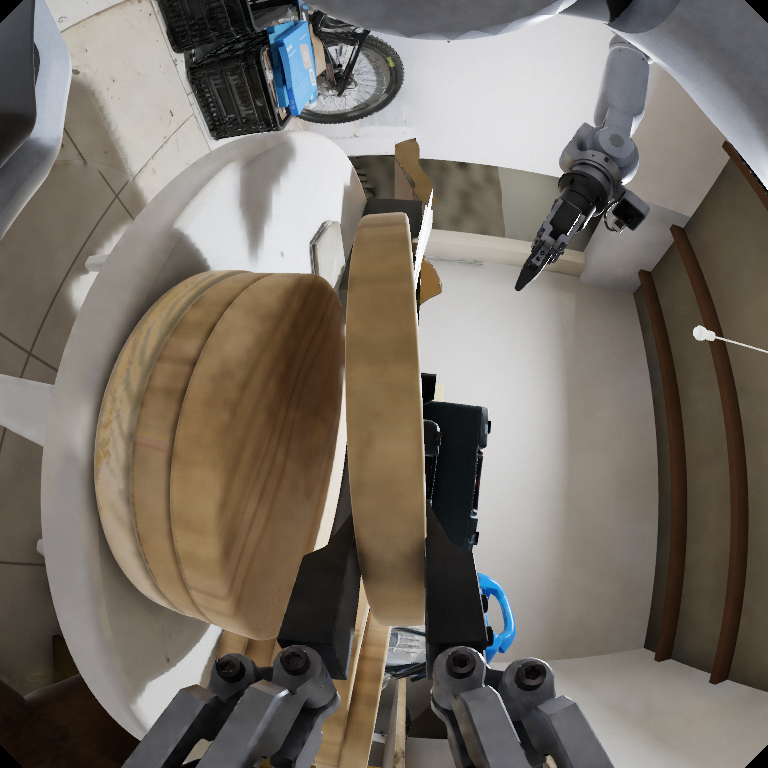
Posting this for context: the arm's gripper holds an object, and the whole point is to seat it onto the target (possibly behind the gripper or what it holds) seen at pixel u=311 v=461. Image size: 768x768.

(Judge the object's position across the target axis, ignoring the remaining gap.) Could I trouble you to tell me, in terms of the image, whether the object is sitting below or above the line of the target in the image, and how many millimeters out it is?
Above, 27.5 mm
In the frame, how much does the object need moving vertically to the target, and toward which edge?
27.5 mm, toward the bottom edge
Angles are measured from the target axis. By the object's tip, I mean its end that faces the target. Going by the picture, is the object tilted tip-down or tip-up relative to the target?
tip-down
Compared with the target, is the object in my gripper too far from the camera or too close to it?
It's too close to the camera.
